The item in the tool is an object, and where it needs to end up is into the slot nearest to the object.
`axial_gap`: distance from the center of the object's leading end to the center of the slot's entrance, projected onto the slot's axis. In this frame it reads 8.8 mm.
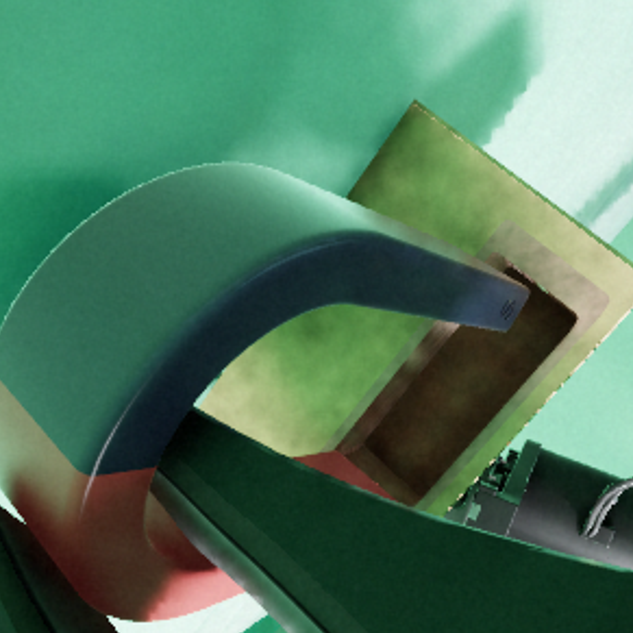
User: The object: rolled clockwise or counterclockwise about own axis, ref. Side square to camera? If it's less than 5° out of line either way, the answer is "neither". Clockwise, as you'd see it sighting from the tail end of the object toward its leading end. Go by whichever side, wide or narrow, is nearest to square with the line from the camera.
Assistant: clockwise

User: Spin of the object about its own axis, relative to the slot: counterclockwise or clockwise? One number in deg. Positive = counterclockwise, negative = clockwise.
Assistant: 8

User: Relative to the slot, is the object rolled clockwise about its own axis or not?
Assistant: no

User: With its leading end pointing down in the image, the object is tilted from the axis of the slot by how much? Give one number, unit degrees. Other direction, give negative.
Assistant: 3

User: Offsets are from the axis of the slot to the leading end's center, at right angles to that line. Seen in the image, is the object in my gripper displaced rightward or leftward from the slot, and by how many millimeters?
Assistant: Leftward, 3.8 mm
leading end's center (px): (414, 396)
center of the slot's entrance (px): (442, 396)
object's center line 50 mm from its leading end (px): (243, 403)
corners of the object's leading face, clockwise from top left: (447, 241), (534, 291), (383, 539), (317, 480)
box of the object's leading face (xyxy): [317, 241, 534, 539]
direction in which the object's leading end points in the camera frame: [0.55, -0.03, 0.83]
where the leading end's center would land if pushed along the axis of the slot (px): (424, 392)
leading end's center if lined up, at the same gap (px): (433, 400)
